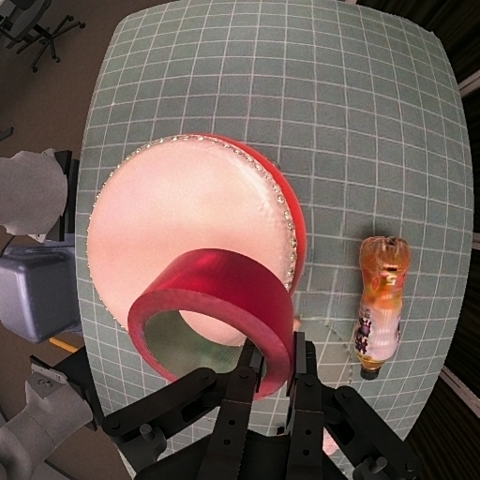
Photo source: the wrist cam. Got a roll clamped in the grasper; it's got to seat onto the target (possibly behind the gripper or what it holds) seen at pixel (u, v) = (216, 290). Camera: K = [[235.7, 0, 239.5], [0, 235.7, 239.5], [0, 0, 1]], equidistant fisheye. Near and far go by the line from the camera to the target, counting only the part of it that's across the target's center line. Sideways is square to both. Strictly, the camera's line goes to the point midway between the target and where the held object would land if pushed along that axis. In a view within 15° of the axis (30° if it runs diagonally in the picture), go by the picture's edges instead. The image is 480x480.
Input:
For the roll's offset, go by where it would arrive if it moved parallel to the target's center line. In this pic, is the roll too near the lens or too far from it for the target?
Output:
Too far
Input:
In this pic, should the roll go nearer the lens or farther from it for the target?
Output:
Nearer
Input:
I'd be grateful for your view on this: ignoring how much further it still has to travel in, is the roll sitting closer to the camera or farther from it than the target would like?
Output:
farther
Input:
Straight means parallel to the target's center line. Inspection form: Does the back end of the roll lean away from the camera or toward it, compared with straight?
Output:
The back end leans 20° away from the camera.
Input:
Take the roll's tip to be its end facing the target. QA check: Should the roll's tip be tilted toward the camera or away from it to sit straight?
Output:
The tip should be tilted 20° away from the camera.
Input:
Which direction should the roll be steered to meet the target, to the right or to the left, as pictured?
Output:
It should be steered to the left.
